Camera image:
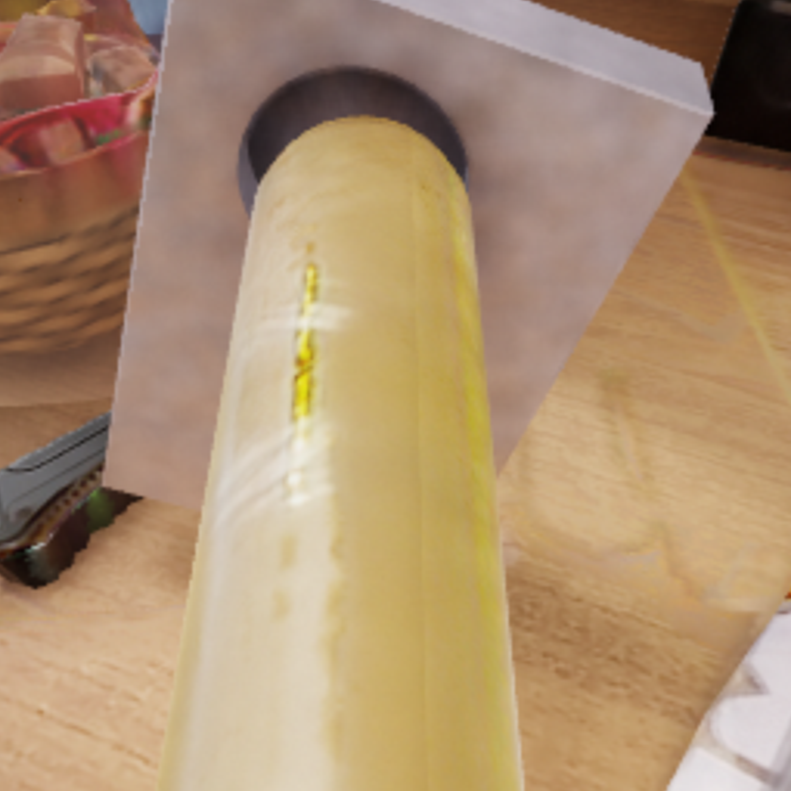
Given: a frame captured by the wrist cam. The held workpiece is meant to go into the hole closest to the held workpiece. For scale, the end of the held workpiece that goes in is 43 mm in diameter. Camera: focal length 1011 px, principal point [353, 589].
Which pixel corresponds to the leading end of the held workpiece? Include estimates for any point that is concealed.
[362, 217]
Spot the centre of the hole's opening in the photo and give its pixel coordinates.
[352, 184]
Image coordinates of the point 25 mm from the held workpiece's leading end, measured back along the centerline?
[359, 289]
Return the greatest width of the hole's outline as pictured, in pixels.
233
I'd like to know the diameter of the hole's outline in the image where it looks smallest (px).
215
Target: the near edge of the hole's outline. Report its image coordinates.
[368, 67]
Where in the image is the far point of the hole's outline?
[339, 281]
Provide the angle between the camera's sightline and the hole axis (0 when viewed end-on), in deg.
31
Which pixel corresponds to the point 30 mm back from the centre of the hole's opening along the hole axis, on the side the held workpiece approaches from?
[339, 272]
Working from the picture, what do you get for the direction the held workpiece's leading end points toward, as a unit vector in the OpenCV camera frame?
[0.03, -0.77, 0.64]
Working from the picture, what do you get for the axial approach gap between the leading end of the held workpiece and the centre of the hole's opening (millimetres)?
7
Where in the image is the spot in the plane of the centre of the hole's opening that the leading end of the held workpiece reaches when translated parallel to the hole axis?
[364, 199]
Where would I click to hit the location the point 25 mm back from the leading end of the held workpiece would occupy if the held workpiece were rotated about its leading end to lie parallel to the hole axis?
[352, 292]
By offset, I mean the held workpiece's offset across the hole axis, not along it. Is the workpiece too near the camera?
No
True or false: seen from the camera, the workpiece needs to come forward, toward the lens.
True
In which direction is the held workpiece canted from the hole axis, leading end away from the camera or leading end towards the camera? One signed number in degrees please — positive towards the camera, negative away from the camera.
-2
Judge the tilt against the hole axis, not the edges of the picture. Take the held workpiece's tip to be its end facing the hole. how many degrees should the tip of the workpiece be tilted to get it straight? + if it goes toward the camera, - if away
+2°
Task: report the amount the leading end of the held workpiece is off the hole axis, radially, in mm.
4
